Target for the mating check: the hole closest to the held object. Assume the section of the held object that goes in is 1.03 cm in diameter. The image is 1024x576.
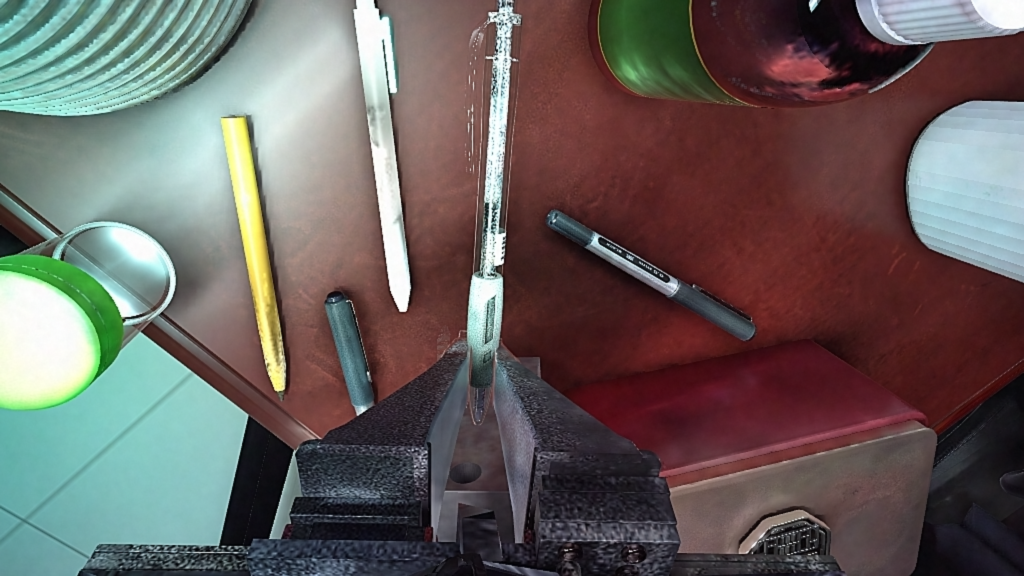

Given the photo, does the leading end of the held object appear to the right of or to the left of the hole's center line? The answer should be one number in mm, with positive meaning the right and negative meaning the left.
6.4

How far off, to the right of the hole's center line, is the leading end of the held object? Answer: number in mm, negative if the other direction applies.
6.4

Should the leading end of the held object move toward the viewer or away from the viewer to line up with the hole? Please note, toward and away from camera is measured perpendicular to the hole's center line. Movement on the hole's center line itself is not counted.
Away

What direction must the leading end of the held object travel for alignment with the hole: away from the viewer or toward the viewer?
Away

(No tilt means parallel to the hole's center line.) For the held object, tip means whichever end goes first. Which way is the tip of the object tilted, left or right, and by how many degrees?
Left, 9 degrees

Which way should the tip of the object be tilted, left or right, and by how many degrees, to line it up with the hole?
Right, 9 degrees

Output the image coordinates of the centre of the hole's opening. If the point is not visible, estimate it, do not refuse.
(465, 472)

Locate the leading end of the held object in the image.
(477, 423)

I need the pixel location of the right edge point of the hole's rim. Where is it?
(481, 470)

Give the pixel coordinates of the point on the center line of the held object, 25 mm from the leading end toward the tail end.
(481, 360)

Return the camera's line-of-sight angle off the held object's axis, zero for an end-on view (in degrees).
57

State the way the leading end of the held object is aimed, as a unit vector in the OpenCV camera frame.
[-0.08, 0.94, 0.34]

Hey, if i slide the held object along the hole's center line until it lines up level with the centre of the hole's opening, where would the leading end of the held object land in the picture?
(483, 474)
